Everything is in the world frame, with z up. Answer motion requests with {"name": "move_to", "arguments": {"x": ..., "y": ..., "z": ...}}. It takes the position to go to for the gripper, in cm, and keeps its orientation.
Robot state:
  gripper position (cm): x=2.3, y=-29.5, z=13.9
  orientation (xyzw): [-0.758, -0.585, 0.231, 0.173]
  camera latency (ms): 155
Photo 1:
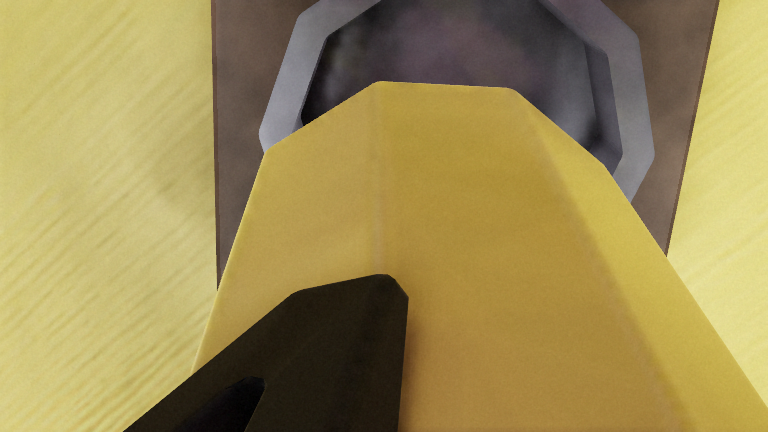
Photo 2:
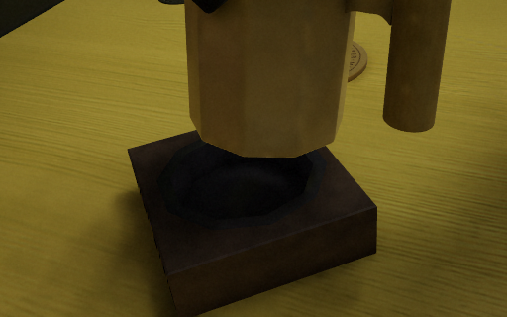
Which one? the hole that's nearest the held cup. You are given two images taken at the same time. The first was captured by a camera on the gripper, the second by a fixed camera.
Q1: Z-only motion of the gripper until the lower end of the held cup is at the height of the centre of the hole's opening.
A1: {"name": "move_to", "arguments": {"x": 2.3, "y": -29.5, "z": 10.4}}
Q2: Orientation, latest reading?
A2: [-0.758, -0.585, 0.231, 0.173]
